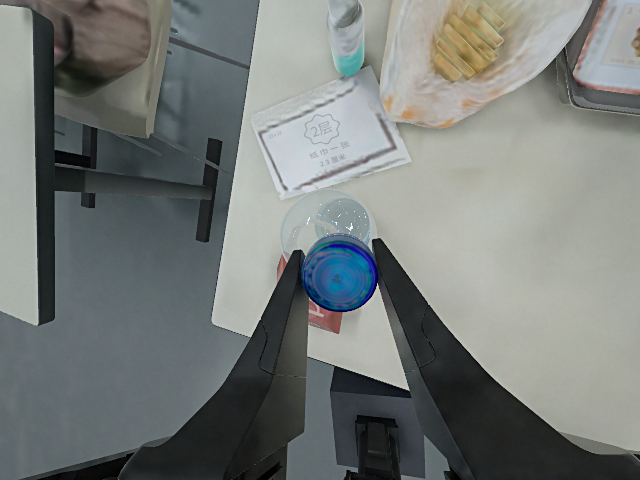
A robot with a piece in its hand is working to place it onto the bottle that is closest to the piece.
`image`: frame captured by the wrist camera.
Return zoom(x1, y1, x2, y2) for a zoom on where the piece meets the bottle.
zoom(280, 190, 450, 360)
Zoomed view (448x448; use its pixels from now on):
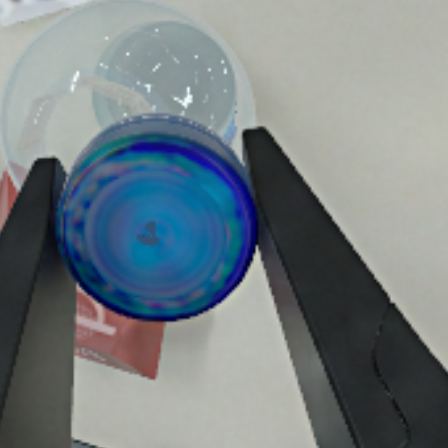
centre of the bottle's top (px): [84, 150]
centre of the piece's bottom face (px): [157, 199]
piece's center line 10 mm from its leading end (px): [155, 221]
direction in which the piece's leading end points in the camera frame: [0.12, -0.25, 0.96]
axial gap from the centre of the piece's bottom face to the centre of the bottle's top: 5.0 mm
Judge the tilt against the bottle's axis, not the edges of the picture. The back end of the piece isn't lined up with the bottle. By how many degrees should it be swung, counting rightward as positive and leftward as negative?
-5°
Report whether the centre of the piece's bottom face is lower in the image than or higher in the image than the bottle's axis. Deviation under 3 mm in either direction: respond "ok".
lower
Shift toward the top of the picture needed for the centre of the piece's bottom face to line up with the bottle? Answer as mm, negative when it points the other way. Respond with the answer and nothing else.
7.4
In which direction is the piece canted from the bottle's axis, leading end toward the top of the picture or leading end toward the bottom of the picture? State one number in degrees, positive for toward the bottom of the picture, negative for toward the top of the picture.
-6
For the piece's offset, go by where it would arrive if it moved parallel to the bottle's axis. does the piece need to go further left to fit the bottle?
yes
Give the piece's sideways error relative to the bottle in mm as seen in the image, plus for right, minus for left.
+14.7 mm
